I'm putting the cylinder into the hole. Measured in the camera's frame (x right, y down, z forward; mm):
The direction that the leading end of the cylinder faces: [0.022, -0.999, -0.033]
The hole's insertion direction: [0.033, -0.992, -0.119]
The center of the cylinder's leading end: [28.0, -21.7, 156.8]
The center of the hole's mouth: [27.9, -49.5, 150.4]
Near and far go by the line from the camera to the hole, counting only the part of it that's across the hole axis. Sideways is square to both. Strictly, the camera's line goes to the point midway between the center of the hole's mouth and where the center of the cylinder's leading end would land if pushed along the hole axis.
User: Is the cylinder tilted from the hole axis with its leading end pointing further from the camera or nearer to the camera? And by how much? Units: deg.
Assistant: further, 5°

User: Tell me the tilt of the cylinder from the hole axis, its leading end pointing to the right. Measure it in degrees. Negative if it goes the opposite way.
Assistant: -1

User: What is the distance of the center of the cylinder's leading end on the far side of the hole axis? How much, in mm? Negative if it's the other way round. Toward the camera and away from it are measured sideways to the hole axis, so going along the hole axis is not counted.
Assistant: 3
